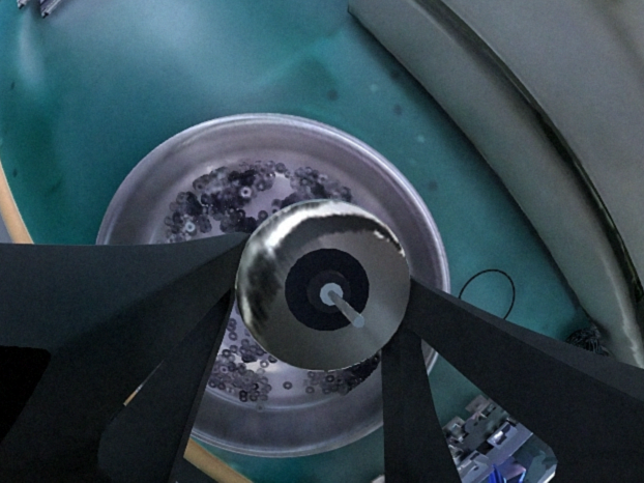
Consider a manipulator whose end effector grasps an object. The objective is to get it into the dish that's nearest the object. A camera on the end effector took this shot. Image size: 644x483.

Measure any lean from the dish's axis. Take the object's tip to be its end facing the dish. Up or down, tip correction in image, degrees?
Up 5°
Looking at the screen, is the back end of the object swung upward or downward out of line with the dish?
upward
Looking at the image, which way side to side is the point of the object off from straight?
Left
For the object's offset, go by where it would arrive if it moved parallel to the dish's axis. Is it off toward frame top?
Yes
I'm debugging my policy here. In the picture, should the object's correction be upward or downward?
Downward
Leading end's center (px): [324, 286]
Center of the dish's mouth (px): [260, 314]
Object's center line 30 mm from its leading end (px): [356, 319]
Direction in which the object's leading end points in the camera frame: [-0.18, 0.18, 0.97]
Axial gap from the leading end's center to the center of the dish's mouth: 30 mm
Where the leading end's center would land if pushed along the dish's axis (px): [316, 264]
